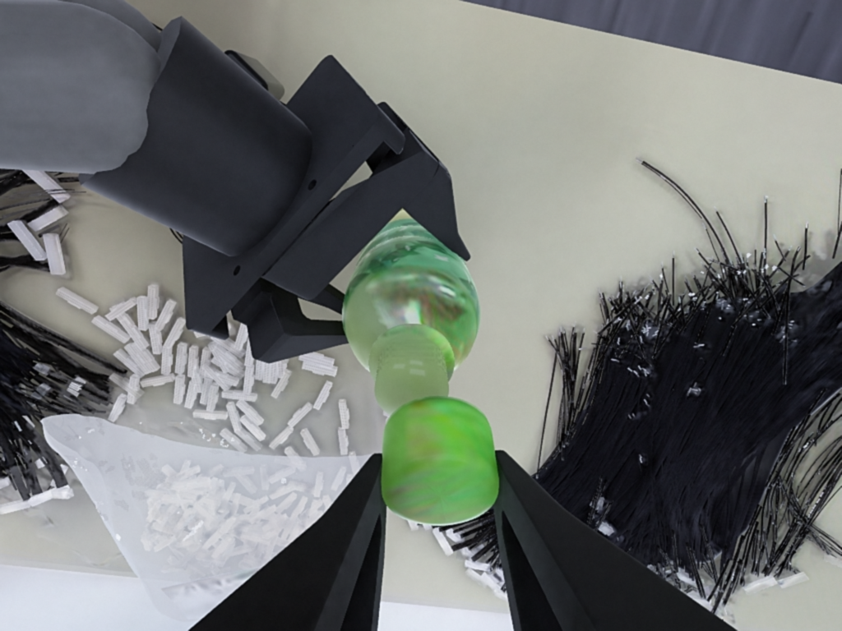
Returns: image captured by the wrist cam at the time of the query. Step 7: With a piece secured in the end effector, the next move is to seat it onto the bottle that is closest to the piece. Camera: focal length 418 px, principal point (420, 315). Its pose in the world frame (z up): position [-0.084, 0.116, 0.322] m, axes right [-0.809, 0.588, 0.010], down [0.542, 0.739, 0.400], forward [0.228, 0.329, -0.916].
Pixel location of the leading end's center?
(437, 433)
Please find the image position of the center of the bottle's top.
(411, 390)
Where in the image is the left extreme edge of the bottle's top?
(374, 391)
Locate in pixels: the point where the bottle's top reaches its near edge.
(410, 357)
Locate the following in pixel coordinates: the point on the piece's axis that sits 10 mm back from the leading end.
(438, 463)
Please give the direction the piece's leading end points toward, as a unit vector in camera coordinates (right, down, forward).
[-0.01, -0.57, 0.82]
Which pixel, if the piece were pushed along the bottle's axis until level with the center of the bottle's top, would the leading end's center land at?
(434, 392)
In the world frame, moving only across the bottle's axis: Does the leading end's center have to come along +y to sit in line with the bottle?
no
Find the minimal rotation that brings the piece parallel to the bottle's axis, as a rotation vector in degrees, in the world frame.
[9, -7, 0]
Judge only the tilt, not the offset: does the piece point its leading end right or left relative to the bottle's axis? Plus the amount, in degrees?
0°
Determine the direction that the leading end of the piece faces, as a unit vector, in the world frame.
[-0.12, -0.16, -0.98]
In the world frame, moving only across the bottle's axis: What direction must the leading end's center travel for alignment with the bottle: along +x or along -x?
+x
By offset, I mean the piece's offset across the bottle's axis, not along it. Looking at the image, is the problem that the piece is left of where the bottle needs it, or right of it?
It's right of it.
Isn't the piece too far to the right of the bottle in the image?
Yes
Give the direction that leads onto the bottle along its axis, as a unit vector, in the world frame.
[0.00, 0.00, -1.00]
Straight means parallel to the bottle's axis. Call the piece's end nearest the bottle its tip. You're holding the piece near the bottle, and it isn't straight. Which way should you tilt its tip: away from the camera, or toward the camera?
away
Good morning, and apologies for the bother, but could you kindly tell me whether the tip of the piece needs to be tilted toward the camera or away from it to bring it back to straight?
Away
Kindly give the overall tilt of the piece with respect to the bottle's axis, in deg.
11
